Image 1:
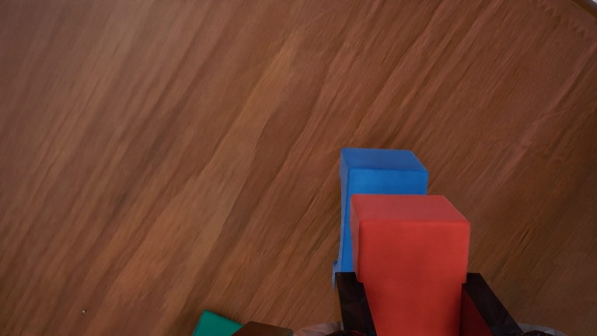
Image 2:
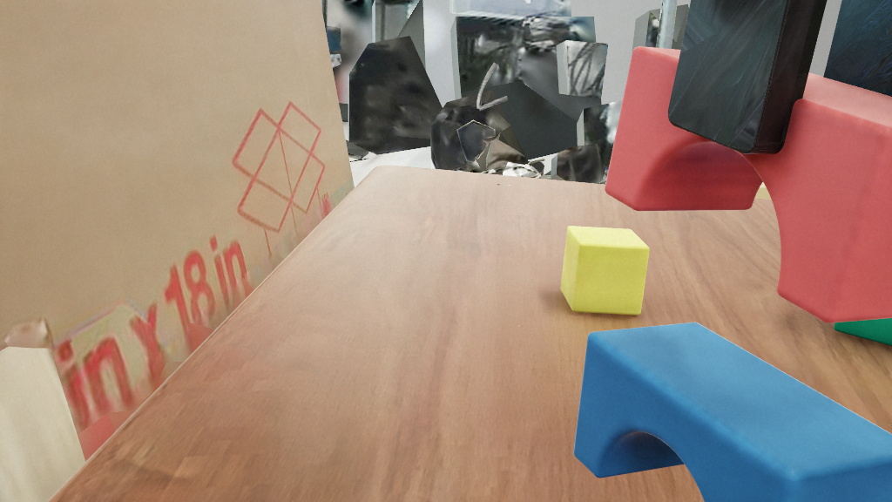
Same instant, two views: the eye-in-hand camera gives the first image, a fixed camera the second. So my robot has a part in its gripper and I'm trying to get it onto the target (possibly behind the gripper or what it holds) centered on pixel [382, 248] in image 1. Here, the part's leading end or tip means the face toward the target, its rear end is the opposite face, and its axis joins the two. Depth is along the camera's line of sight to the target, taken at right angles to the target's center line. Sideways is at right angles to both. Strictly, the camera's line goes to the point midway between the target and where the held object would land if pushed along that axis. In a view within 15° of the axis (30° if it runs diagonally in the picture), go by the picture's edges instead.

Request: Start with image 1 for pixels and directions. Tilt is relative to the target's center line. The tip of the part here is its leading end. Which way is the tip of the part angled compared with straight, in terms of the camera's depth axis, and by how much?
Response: Away from the camera, 6°

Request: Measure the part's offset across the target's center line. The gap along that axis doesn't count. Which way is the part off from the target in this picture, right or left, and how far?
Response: Left, 0.8 mm

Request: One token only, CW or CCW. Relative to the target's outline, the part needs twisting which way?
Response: CW

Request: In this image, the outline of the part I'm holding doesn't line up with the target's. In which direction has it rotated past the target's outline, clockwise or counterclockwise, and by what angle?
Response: Counterclockwise, 2°.

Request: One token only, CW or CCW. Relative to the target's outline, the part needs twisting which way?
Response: CW
